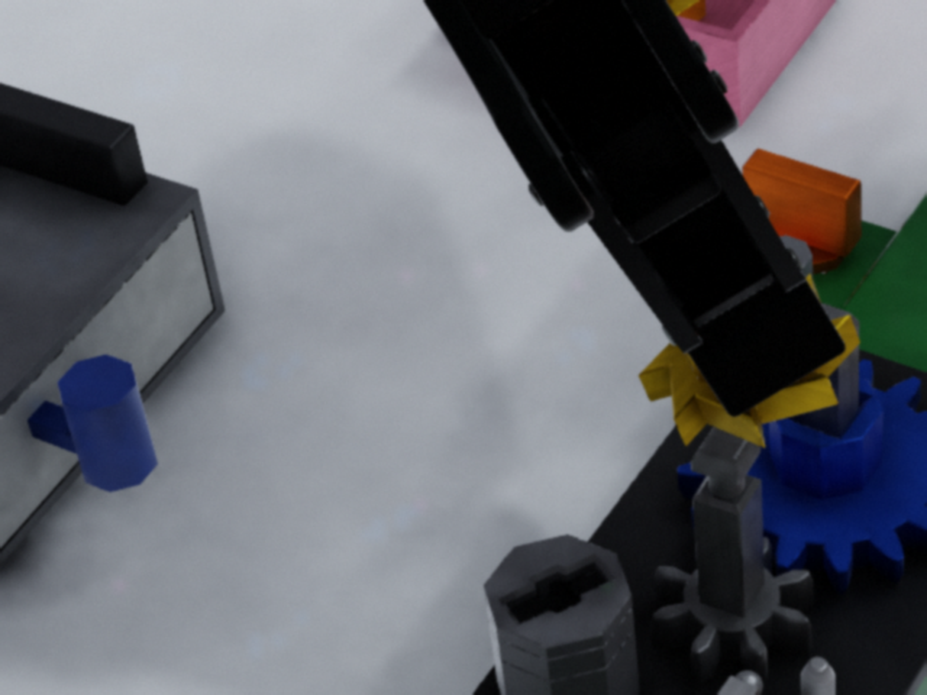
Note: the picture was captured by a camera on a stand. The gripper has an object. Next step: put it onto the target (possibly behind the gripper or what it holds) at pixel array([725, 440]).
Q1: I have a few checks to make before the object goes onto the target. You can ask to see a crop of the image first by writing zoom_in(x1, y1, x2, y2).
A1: zoom_in(587, 230, 927, 570)
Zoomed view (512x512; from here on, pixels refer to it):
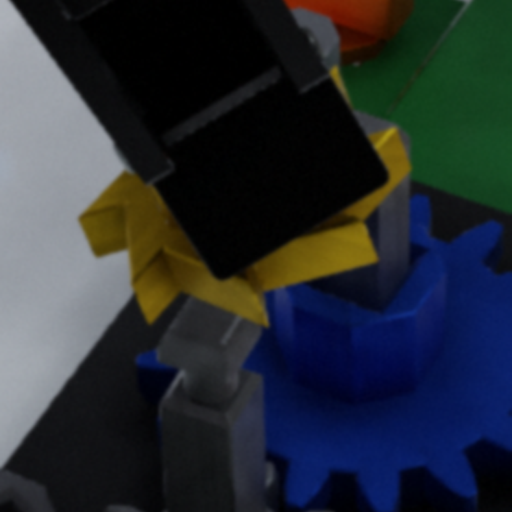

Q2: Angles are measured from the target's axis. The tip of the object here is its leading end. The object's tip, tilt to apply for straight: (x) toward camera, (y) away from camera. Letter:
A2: y

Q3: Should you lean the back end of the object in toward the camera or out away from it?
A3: toward

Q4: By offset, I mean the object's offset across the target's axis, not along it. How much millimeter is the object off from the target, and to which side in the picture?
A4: 4.7 mm to the right

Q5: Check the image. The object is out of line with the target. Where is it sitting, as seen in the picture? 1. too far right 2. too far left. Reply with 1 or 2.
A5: 1

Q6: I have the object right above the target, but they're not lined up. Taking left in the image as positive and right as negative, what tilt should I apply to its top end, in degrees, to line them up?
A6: -15°

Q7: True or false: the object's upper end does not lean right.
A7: true
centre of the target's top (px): (208, 317)
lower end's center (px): (252, 215)
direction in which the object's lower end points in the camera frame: [0.36, 0.70, 0.62]
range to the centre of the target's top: 38.5 cm
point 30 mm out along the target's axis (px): (198, 95)

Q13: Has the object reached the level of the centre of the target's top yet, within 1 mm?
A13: no
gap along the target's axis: 14.5 mm
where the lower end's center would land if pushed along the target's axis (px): (255, 319)
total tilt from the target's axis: 15°
